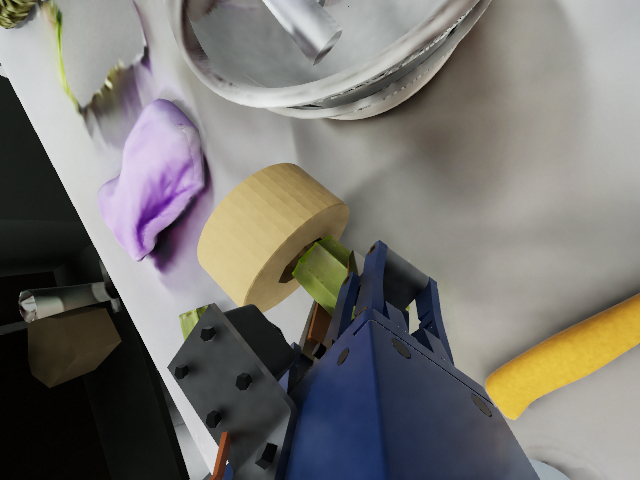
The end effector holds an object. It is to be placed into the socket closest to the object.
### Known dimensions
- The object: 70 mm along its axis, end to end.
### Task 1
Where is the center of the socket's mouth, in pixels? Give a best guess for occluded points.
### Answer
[301, 262]
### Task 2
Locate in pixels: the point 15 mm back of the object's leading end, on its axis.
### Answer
[327, 270]
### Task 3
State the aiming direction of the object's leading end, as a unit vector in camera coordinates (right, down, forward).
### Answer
[-0.70, -0.64, 0.32]
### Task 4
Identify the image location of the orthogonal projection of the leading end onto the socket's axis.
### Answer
[303, 263]
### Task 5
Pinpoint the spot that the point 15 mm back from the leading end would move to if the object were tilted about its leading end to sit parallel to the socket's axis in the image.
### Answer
[327, 270]
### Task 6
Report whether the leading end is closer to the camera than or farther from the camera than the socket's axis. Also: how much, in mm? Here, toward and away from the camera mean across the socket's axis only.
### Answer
Hard to tell from this view: somewhere between 1.0 mm farther and 12.0 mm farther. A closer look or another angle would help.
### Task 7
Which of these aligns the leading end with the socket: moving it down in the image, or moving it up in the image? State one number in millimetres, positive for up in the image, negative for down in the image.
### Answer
-7.9
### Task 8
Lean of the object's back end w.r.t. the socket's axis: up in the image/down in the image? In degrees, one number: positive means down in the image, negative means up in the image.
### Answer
1
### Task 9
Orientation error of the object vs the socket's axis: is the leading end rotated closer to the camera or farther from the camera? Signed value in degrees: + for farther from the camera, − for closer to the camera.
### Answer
3
